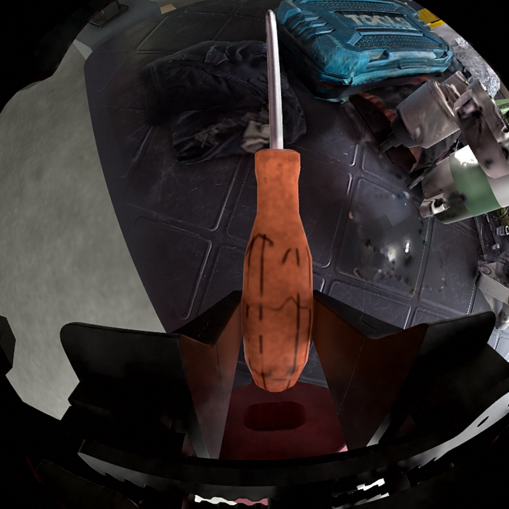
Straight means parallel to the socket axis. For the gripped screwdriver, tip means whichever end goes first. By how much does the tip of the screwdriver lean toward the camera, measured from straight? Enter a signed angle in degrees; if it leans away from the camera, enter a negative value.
-8°
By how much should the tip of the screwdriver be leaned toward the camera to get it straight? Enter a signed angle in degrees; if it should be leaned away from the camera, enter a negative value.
8°
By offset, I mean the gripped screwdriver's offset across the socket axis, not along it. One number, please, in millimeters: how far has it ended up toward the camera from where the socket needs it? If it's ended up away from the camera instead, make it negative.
-8 mm
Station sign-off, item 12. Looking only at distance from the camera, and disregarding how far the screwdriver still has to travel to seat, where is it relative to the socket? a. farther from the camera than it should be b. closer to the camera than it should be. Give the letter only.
a
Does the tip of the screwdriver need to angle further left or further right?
Further right
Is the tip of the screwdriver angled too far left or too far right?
Too far left
